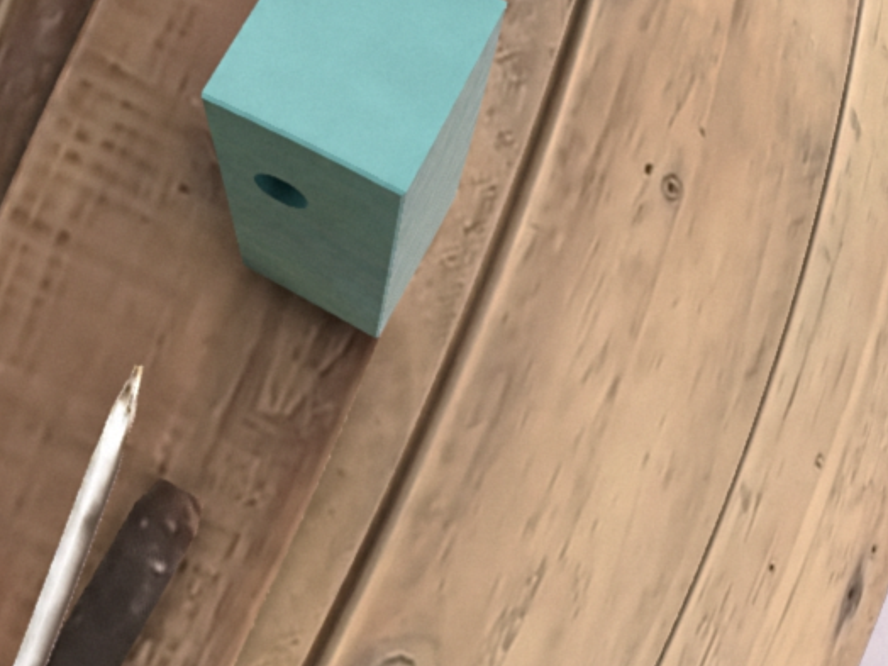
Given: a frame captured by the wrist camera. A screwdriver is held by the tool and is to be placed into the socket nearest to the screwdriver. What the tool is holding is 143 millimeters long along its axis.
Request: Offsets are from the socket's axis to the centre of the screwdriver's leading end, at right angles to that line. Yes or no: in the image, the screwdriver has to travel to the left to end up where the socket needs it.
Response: No
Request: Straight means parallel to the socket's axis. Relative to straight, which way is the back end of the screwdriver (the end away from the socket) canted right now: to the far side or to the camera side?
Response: Camera side
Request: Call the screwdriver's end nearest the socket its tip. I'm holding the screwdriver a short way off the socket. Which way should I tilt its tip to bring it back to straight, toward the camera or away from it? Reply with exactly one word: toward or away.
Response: toward
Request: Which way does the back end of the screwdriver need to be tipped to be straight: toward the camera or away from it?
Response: The back end needs to be tipped away from the camera.
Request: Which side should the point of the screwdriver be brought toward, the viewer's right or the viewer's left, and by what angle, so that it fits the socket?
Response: The viewer's right, 11°
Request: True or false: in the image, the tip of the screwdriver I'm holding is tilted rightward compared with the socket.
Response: False
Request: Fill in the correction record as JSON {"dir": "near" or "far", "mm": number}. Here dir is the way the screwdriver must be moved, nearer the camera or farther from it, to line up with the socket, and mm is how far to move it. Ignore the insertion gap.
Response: {"dir": "far", "mm": 2.1}
